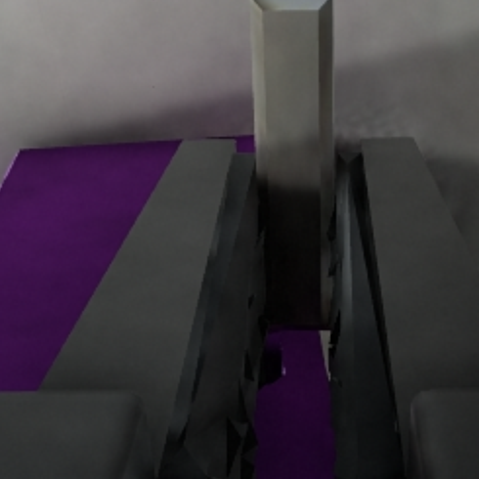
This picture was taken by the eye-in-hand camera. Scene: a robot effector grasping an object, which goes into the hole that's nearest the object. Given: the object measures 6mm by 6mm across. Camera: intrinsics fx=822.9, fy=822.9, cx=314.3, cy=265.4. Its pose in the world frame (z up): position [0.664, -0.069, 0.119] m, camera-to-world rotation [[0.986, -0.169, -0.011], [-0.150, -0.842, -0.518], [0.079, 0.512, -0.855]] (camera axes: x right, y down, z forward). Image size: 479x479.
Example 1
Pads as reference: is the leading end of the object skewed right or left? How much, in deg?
0 deg
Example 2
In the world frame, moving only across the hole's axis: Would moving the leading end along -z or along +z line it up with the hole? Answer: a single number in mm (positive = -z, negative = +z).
4.2
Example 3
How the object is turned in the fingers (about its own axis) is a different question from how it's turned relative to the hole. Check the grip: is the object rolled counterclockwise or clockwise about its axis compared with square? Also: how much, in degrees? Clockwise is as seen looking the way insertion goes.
Clockwise, 2 deg
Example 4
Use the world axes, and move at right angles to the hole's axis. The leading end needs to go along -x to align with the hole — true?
Yes
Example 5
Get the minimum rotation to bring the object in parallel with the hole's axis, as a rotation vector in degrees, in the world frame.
[10, -1, 1]
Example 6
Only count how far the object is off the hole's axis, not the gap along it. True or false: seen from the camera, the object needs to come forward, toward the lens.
False
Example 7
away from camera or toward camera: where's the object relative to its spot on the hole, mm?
toward camera, 4.2 mm
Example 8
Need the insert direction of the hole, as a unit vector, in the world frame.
[-0.13, -0.99, 0.00]
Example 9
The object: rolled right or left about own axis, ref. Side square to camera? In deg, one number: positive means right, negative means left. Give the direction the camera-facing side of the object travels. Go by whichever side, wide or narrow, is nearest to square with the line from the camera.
-4
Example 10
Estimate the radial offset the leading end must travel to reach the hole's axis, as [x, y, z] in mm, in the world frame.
[-5.4, 0.7, -4.2]
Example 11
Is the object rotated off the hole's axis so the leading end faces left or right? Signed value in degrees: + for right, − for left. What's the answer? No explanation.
-1
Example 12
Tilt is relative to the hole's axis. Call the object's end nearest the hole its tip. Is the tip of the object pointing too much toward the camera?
Yes
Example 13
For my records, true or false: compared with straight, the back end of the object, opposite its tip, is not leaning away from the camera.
False
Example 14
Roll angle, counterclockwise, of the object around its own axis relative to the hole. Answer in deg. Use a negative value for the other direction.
-8
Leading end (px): [299, 320]
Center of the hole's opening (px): [241, 360]
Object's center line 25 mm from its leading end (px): [293, 17]
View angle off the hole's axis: 53 deg
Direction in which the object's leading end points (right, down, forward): [0.01, 0.93, 0.35]
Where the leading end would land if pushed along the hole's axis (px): [302, 384]
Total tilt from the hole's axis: 10 deg
